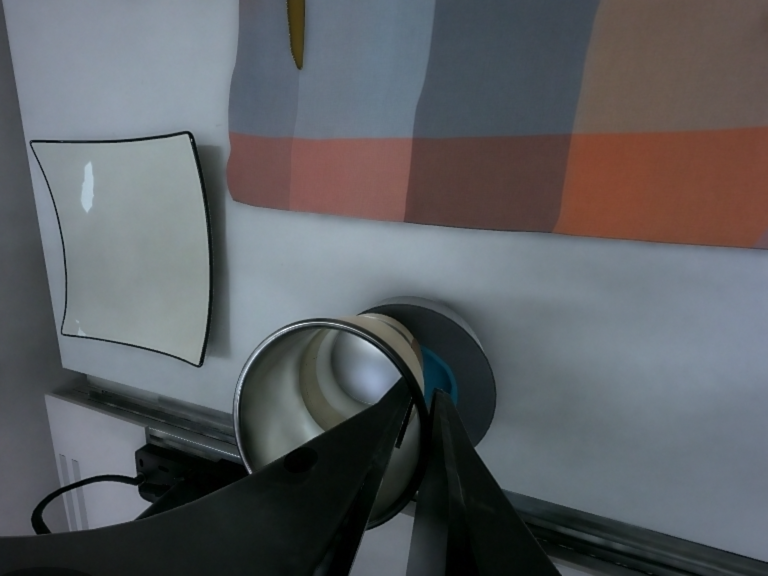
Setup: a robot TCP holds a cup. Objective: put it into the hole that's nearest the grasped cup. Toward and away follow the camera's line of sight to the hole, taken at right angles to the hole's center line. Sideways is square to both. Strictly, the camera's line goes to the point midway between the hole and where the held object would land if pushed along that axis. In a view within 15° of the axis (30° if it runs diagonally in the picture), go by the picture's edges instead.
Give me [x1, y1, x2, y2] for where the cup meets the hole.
[270, 240, 550, 520]
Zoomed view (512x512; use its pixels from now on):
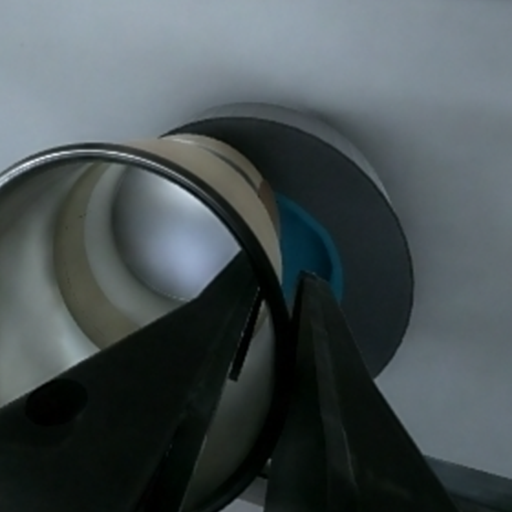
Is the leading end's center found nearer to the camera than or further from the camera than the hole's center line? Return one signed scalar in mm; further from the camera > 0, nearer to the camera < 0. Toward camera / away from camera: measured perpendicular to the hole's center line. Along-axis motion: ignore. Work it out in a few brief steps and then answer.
Leading end at [190, 219], hole at [241, 273]
Gap along the axis ≈ 5.3 mm
Pushed straight in, it lands at [194, 213]
Its miss has a component of 32.0 px nearer to the camera
Scale that way ≈ 2.25 px/mm
Offset = 32.0 / 2.25 = 14.2 mm
So: -14.2
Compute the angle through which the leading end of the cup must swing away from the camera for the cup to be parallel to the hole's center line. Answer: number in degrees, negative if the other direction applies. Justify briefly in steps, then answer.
Leading end at [190, 219]
50 mm back along its center line: [146, 274]
If it were straight, that would be at [140, 297]
The difference has a component of 22.7 px nearer to the camera
At about 3.16 px/mm, that's 22.7 / 3.16 = 7.2 mm
Its back end leans asin(7.2 / 50) = 8° that way, so its leading end points further from the camera
So: -8
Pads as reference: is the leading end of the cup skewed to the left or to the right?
Left
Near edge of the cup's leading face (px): [222, 144]
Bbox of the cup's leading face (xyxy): [113, 136, 273, 302]
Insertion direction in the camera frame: [0.24, -0.13, 0.96]
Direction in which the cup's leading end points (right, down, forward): [0.20, 0.01, 0.98]
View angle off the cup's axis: 22°
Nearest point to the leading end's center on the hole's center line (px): [239, 280]
